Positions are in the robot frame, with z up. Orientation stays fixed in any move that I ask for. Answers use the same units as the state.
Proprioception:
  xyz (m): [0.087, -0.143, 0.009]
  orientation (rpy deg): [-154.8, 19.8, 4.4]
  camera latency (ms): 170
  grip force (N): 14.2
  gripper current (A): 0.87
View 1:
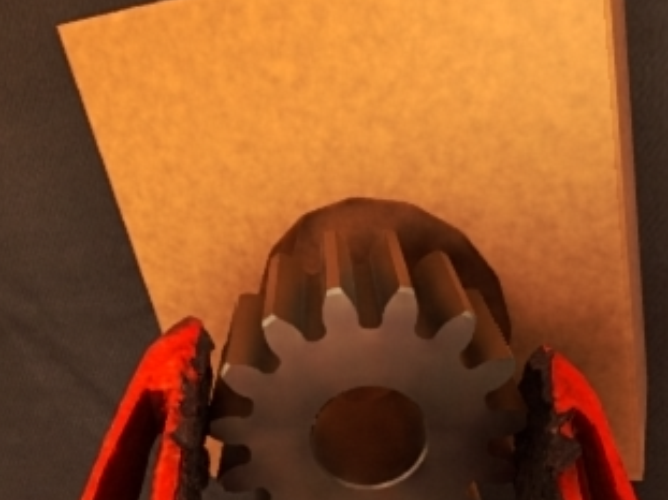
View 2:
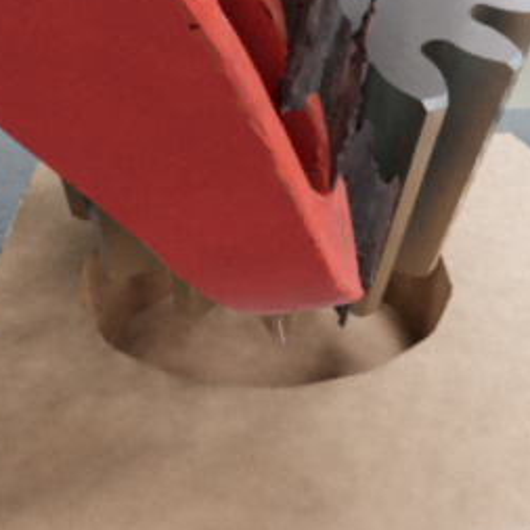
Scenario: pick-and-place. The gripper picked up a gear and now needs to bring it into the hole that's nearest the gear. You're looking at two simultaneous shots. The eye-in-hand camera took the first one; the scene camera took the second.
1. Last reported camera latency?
170 ms
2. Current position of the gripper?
[0.087, -0.143, 0.009]
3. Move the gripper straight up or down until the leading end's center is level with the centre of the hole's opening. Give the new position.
[0.087, -0.143, -0.003]
